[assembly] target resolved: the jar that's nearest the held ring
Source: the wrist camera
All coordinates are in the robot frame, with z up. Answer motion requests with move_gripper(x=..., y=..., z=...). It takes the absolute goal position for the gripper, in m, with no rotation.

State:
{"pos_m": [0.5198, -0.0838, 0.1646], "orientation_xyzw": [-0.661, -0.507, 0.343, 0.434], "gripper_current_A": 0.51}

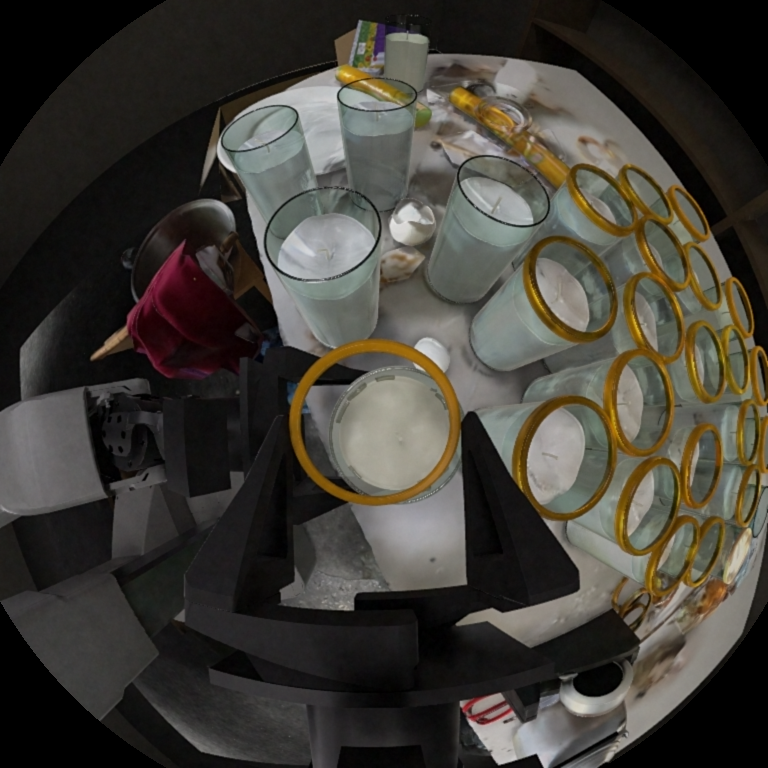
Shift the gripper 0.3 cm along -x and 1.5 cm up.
move_gripper(x=0.5168, y=-0.0838, z=0.1796)
